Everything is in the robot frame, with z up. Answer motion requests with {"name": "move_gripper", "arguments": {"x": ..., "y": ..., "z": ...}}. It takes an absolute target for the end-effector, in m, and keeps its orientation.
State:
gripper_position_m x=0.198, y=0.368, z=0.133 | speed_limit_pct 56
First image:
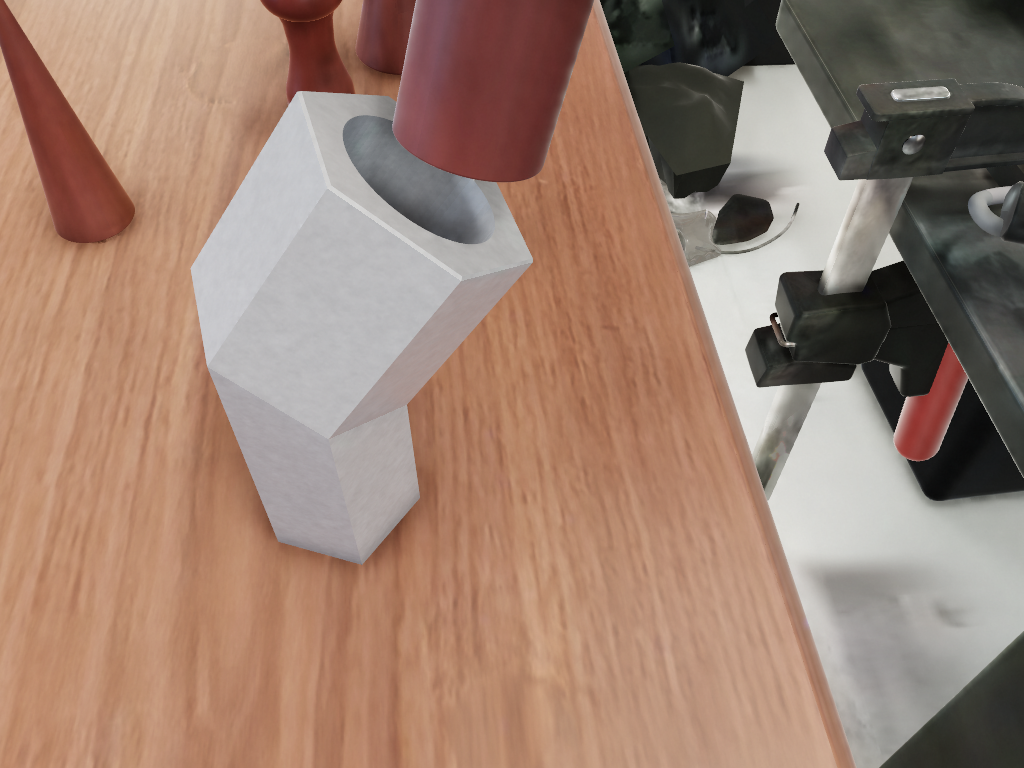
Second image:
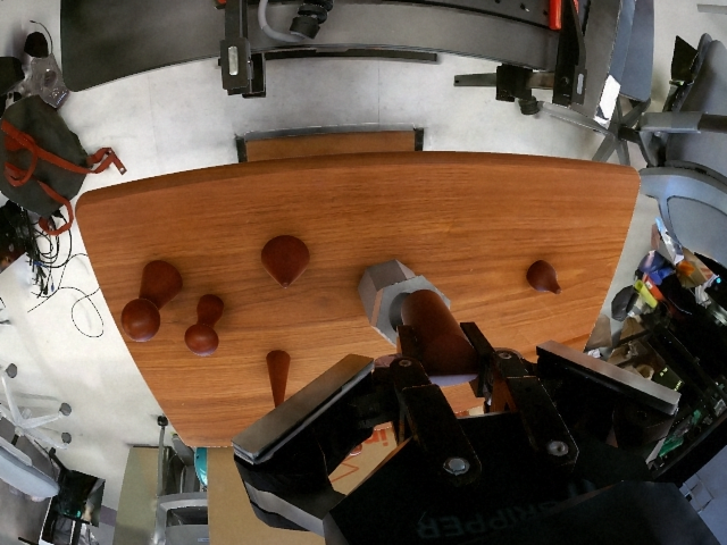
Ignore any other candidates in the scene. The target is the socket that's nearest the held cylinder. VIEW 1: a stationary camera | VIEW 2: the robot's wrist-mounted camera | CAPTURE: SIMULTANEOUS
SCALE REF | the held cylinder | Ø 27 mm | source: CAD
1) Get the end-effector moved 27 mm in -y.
{"name": "move_gripper", "arguments": {"x": 0.198, "y": 0.341, "z": 0.133}}
